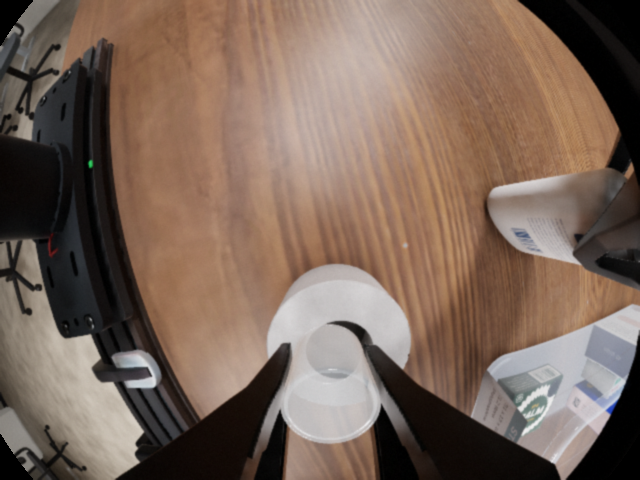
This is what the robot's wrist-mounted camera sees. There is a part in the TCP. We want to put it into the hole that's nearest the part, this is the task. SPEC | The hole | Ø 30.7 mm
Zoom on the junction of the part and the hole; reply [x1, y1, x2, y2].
[240, 280, 400, 440]
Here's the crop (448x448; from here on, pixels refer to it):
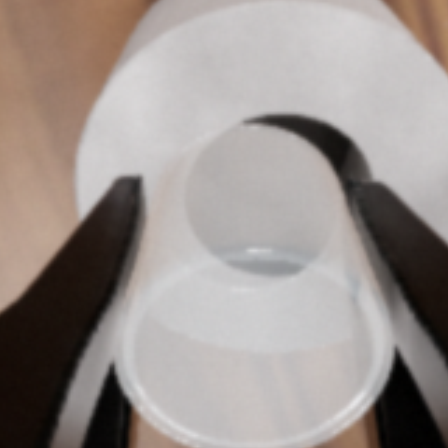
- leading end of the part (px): (248, 211)
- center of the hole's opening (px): (279, 200)
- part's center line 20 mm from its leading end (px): (250, 271)
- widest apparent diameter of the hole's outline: 190 px
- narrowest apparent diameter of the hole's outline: 161 px
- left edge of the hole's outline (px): (184, 206)
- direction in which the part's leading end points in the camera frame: [0.02, 0.03, 1.00]
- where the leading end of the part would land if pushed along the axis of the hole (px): (247, 200)
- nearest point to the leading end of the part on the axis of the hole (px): (281, 211)

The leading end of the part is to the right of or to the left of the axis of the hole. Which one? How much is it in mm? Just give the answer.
5 mm left

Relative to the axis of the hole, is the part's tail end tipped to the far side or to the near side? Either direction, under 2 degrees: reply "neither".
near side
